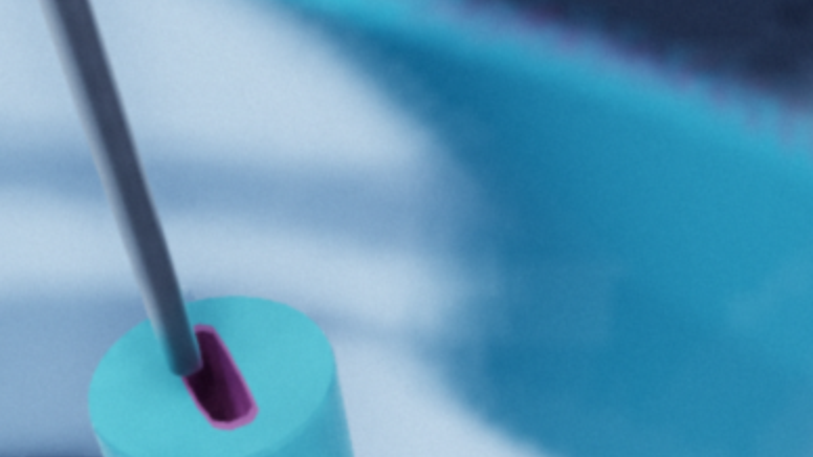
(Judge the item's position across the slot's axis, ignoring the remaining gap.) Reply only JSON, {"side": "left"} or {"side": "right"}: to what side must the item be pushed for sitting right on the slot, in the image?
{"side": "right"}
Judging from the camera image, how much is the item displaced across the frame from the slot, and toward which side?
2 mm toward the left
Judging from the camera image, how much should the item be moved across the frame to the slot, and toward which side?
2 mm toward the right
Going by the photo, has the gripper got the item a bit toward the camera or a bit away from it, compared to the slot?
A bit away from the camera, 2 mm.
